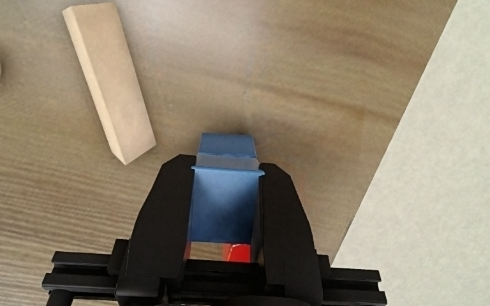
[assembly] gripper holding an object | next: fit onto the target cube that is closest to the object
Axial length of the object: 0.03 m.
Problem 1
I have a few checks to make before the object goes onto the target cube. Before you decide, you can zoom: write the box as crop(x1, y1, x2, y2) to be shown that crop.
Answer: crop(130, 100, 310, 280)
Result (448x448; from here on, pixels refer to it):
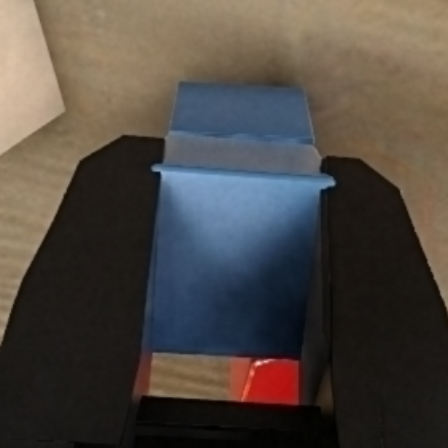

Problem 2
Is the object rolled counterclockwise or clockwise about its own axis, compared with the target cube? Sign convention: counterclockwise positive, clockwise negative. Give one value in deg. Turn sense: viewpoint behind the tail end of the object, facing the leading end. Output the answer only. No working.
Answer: -2

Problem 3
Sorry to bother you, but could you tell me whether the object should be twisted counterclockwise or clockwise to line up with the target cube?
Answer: Counterclockwise

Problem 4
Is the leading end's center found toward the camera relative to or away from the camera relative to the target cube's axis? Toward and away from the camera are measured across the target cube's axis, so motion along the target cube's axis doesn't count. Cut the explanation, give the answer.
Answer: toward

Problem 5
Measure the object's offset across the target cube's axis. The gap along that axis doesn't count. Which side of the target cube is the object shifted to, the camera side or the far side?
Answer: The camera side, 6.8 mm.

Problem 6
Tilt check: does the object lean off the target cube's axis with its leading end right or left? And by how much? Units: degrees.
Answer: left, 1°

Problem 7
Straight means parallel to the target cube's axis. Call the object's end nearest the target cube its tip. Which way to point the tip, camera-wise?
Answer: Toward the camera.

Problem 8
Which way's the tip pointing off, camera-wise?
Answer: Away from the camera.

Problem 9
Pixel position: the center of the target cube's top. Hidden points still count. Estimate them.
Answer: [237, 200]

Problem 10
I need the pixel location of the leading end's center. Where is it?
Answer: [235, 215]

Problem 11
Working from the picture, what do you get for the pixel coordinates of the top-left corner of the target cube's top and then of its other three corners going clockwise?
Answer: [167, 130], [315, 137], [302, 265], [164, 260]

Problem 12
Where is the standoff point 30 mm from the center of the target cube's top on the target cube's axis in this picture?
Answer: [237, 283]

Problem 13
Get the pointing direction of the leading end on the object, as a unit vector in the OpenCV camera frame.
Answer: [-0.07, -0.15, 0.99]

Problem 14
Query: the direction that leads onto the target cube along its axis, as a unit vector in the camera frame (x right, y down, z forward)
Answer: [-0.05, -0.40, 0.91]

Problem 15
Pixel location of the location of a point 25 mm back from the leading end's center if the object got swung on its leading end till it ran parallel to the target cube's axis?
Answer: [233, 295]
